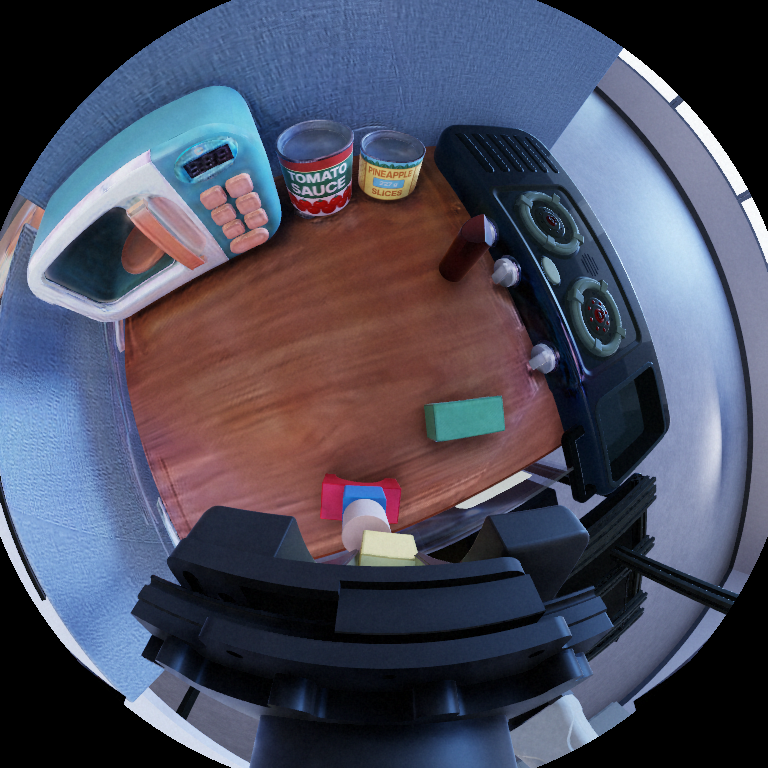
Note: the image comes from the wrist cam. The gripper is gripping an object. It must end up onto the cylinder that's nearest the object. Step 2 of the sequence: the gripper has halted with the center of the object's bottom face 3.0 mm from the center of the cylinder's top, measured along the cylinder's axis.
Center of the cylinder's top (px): (366, 537)
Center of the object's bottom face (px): (384, 554)
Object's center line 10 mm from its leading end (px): (384, 563)
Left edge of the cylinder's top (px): (341, 540)
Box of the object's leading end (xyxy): [357, 528, 413, 577]
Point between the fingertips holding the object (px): (382, 555)
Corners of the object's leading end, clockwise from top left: (362, 528), (413, 534), (405, 577), (357, 572)
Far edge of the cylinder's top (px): (370, 558)
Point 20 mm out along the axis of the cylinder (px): (368, 554)
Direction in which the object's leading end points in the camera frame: [0.00, 0.07, 1.00]
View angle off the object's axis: 30°
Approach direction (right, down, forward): [-0.11, 0.08, 0.99]
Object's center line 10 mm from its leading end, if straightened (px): (386, 563)
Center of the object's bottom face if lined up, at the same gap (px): (367, 539)
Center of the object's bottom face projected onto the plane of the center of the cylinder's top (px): (384, 552)
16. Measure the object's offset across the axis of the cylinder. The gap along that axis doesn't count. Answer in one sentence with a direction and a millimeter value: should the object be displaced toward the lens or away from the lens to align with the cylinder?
It should be displaced 11.9 mm toward the lens.
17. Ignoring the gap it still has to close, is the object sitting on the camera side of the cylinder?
No
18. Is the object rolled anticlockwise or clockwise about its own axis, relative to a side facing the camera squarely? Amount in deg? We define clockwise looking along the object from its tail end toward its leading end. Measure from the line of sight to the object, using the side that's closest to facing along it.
8° clockwise
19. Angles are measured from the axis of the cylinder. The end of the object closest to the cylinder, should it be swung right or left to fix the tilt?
It should be swung left.
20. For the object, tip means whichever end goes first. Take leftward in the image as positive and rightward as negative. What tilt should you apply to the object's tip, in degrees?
6°
